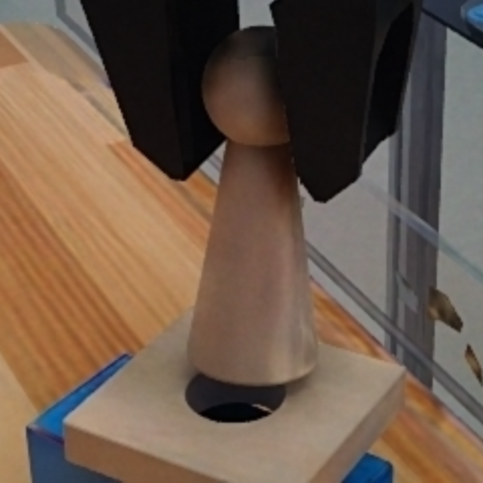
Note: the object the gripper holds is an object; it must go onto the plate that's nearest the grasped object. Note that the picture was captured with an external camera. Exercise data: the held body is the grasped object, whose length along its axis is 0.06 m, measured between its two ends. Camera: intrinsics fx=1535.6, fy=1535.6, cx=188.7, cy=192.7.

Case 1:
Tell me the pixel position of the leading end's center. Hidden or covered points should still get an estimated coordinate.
(252, 356)
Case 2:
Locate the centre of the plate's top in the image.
(236, 392)
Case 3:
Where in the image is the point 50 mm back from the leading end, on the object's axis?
(261, 87)
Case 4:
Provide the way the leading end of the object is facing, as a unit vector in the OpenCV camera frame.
[-0.01, 0.93, 0.36]
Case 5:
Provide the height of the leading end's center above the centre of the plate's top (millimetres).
2.6 mm
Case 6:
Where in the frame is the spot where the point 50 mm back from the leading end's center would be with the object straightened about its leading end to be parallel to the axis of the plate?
(246, 101)
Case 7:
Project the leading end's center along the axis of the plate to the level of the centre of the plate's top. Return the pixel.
(253, 367)
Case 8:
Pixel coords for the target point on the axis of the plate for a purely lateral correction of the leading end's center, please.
(236, 380)
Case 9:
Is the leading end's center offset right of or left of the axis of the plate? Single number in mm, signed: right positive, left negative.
3.1
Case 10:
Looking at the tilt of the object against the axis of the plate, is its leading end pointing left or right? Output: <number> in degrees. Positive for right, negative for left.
-3
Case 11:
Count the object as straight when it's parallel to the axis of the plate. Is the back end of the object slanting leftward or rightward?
It slants rightward.
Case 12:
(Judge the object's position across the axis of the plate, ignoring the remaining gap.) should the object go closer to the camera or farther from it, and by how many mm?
closer to the camera, 7.5 mm
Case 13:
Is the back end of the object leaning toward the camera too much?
No
